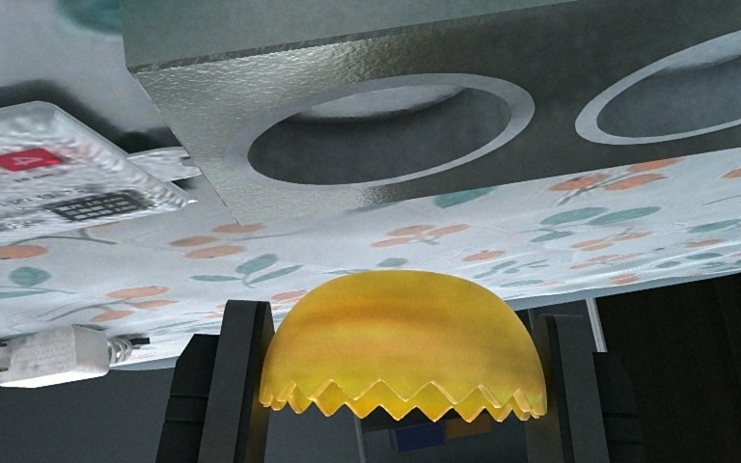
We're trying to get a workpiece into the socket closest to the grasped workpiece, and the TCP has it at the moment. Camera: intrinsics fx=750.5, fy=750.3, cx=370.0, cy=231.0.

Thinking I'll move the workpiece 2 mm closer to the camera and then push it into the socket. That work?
No. Swing the workpiece's rear end 11 degrees right and 6 degrees farther from the camera, pivoting on its leading end. Then make that move, and slide it straight in.
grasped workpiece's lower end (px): (404, 284)
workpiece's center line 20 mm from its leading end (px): (401, 402)
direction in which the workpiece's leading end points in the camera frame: [0.04, -0.95, 0.30]
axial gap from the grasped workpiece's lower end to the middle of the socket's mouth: 26 mm
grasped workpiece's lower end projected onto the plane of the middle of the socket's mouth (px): (380, 146)
